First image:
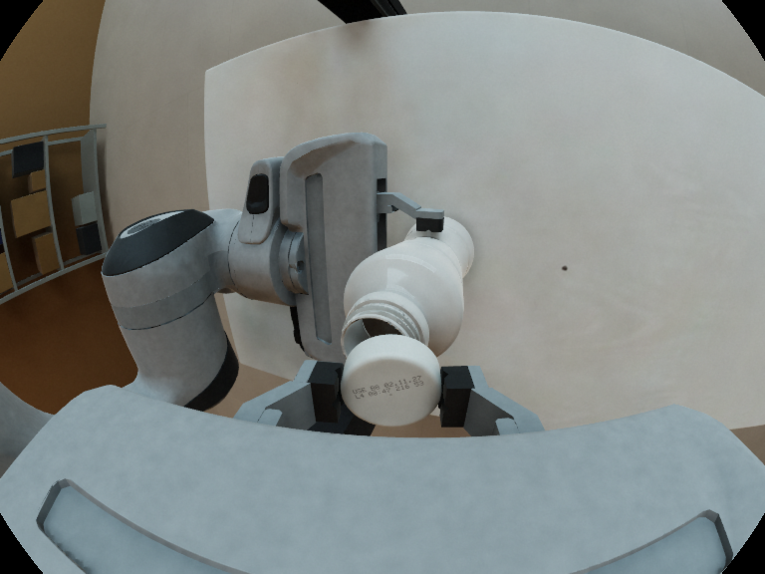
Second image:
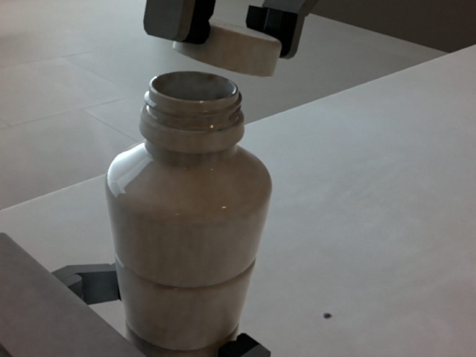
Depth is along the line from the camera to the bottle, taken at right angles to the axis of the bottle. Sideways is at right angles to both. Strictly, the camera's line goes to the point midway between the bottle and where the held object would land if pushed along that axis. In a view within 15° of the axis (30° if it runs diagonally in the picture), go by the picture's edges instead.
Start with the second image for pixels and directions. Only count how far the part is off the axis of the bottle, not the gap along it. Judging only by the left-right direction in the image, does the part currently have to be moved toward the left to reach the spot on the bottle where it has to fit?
Yes

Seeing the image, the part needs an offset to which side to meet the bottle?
The left

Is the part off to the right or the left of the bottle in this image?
The right

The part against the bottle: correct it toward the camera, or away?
toward the camera

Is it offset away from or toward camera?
Away

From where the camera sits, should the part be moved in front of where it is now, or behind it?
in front

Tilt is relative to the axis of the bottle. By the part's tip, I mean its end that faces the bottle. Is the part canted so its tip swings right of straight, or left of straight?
Left

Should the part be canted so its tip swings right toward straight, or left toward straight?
Right

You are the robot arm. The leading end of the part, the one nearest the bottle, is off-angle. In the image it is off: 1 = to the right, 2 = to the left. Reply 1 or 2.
2

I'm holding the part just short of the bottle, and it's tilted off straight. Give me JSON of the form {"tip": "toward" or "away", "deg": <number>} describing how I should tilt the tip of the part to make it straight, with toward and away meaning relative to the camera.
{"tip": "away", "deg": 10.1}

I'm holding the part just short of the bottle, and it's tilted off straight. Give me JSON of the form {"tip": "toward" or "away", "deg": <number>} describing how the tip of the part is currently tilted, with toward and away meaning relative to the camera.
{"tip": "toward", "deg": 10.1}
